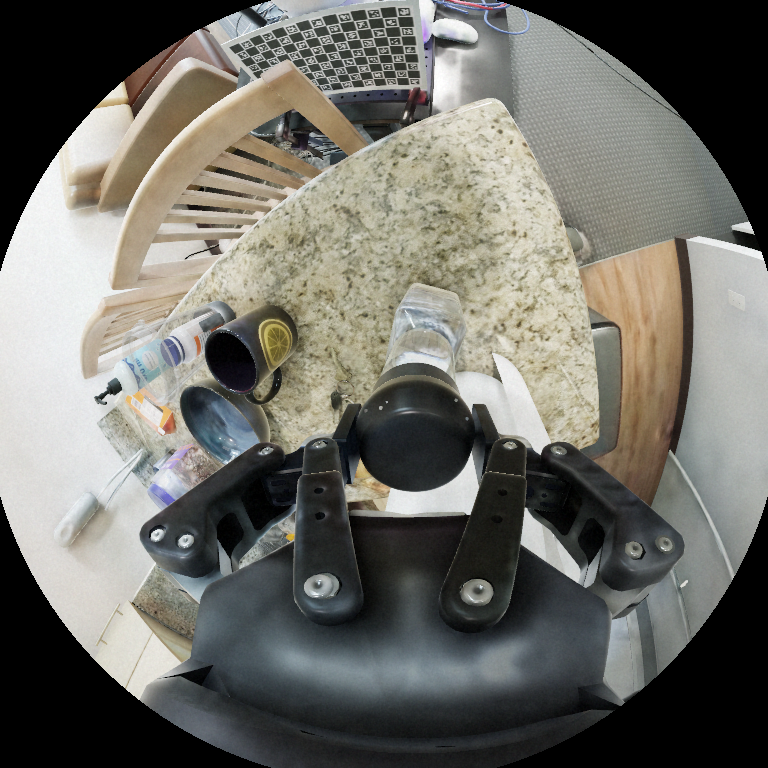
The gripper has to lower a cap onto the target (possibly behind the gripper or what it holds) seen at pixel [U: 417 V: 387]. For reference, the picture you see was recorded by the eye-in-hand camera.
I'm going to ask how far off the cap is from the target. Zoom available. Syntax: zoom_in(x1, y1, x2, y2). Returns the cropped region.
zoom_in(300, 320, 500, 520)
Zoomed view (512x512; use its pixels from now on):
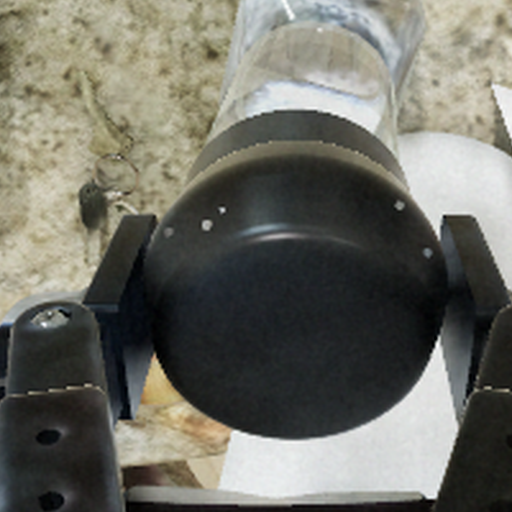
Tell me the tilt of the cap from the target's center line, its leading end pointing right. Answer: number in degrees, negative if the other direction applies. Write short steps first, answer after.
Leading end at [296, 216]
30 mm back along its center line: [294, 306]
If it were straight, that would be at [278, 314]
The difference has a component of 14.3 px right
At about 5.87 px/mm, that's 14.3 / 5.87 = 2.4 mm
Its back end leans asin(2.4 / 30) = 5° that way, so its leading end points left
Answer: -5
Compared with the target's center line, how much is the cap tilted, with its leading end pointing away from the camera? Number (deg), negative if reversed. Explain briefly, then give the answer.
If it were straight, the cap would be seen about 35° from end-on
It's seen about 31° from end-on
Its back end leans 35 - 31 = 4° closer to the camera, so its leading end points farther from the camera
Answer: 4
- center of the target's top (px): [300, 172]
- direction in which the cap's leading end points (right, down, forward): [0.11, -0.44, 0.89]
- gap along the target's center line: 16.4 mm
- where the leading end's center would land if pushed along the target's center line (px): [303, 174]
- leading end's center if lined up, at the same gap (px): [292, 214]
